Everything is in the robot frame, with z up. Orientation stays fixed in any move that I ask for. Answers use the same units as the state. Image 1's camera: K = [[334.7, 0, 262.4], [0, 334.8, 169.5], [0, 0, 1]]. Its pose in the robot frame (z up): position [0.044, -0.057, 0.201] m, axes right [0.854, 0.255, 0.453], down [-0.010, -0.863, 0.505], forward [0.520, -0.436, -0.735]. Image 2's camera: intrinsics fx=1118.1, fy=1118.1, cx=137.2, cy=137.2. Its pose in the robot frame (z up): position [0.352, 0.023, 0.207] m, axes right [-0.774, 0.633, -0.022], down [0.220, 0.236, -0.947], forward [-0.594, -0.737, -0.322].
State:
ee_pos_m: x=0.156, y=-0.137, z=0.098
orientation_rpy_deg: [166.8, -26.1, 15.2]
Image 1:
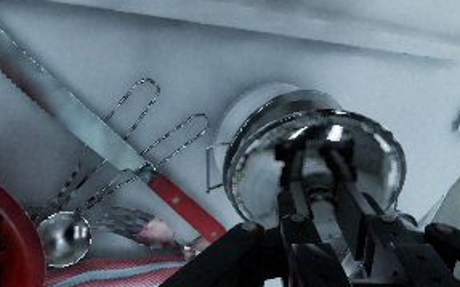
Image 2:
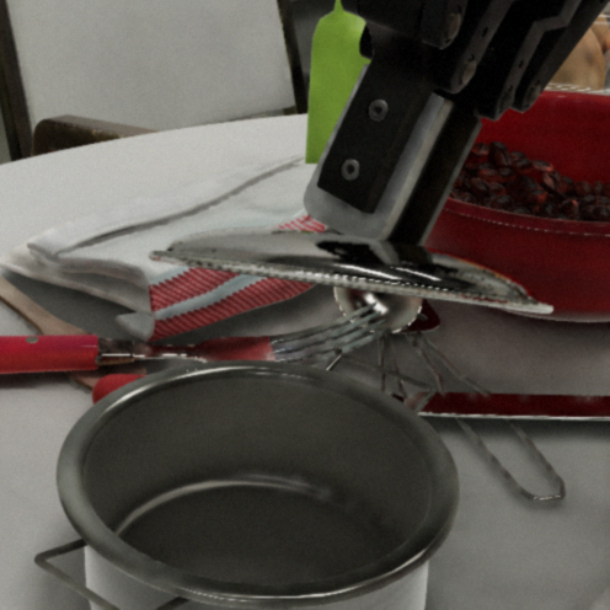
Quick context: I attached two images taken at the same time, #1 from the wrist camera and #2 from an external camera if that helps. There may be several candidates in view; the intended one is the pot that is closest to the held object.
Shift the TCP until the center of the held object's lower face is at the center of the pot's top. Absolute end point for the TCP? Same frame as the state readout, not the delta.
x=0.174, y=-0.148, z=0.052

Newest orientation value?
[166.8, -26.1, 15.2]
